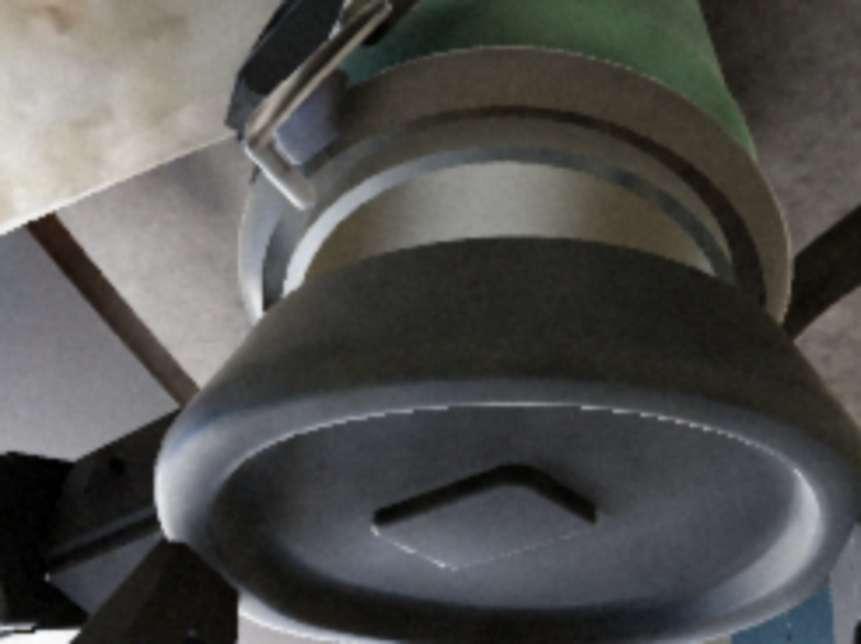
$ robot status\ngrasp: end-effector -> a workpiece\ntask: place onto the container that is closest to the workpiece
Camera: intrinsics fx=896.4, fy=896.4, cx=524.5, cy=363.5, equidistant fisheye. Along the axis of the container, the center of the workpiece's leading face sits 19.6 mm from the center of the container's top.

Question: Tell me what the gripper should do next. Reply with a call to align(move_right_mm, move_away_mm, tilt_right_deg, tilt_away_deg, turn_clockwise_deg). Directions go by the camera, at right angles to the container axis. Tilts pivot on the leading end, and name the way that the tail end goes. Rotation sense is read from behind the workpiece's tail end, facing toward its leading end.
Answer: align(0.0, 3.8, -1, -9, 0)
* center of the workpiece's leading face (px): (506, 430)
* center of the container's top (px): (510, 343)
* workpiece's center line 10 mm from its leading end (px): (505, 498)
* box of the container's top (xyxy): [280, 149, 738, 479]
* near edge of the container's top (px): (519, 145)
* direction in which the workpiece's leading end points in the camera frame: [0.01, -0.82, 0.57]
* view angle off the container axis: 46 degrees
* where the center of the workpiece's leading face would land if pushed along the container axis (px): (511, 325)
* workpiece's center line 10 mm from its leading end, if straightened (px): (503, 492)
